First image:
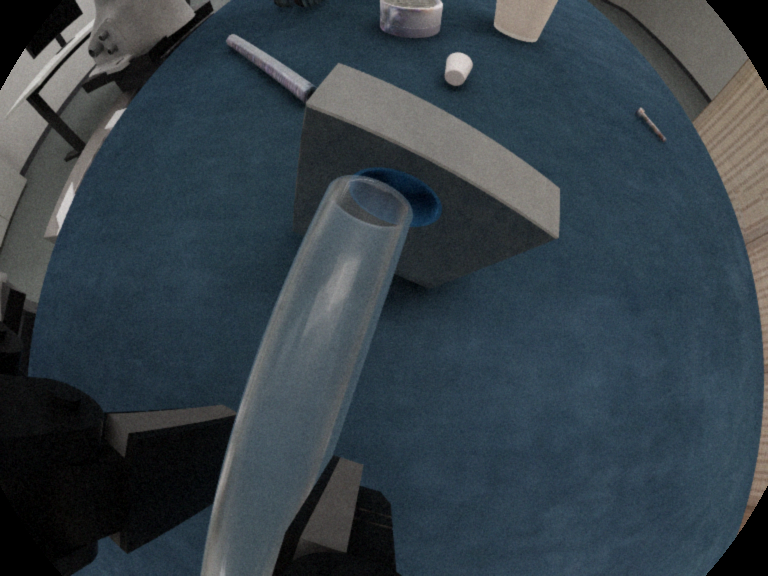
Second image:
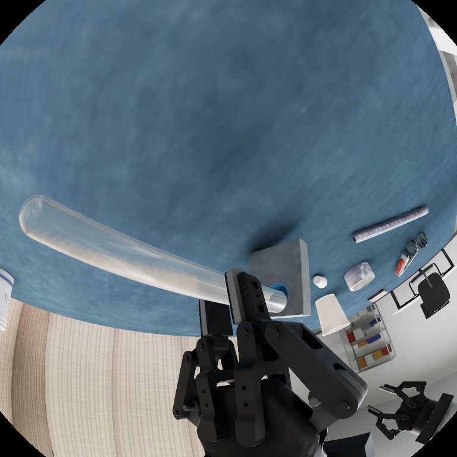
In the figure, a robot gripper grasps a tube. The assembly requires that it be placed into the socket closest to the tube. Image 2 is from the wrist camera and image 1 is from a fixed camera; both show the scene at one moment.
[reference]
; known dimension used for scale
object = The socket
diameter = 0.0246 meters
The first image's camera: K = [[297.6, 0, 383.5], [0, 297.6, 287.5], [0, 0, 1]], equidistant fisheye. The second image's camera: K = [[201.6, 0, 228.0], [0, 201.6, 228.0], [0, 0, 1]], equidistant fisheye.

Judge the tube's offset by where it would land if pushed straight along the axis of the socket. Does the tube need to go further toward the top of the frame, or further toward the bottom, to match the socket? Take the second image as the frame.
Further toward the top
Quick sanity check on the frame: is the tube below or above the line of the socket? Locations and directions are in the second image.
Below
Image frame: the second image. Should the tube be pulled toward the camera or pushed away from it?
pushed
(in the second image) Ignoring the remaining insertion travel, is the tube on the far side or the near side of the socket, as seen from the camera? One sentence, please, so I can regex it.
It is on the near side.
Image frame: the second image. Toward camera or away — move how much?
8.5 mm away from the camera.
